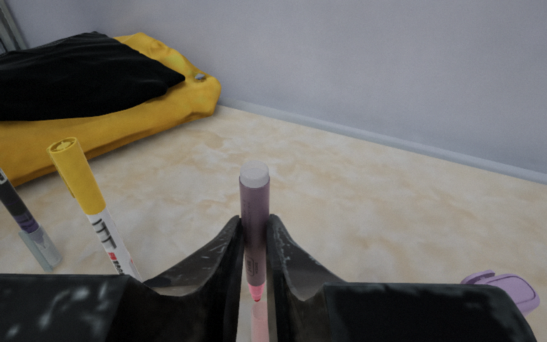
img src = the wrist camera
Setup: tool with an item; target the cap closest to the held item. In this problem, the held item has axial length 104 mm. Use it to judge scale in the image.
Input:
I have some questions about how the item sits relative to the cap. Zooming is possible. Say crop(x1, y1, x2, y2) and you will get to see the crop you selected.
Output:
crop(210, 242, 310, 342)
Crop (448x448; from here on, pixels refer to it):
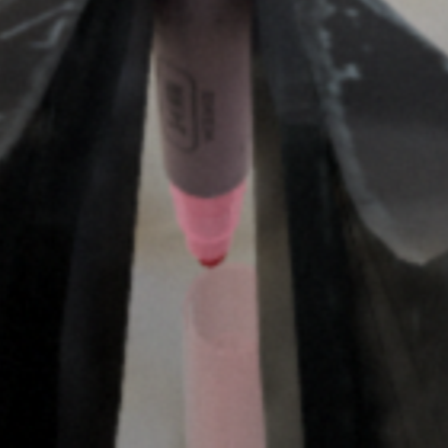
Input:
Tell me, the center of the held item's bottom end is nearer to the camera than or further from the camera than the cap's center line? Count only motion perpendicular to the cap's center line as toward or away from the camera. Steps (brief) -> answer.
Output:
Lower end at (209, 260), cap at (231, 307)
Gap along the axis ≈ 1.7 mm
Pushed straight in, it lands at (209, 266)
Its miss has a component of 41.3 px further from the camera
Scale that way ≈ 7.39 px/mm
Offset = 41.3 / 7.39 = 5.6 mm
Final answer: further
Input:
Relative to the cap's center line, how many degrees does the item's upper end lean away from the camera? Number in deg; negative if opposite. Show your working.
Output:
Lower end at (209, 260)
50 mm back along its center line: (205, 43)
If it were straight, that would be at (206, 39)
The difference has a component of 3.6 px nearer to the camera
At about 7.72 px/mm, that's 3.6 / 7.72 = 0.5 mm
Its upper end leans asin(0.5 / 50) = 1° that way, so its lower end points further from the camera
Final answer: -1
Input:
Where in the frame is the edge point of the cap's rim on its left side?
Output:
(189, 308)
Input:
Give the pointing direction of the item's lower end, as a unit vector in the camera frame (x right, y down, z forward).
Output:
[-0.03, 0.75, 0.66]
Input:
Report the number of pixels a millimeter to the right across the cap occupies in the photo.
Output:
7.6
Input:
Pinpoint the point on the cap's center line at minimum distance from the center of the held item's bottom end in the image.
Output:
(231, 301)
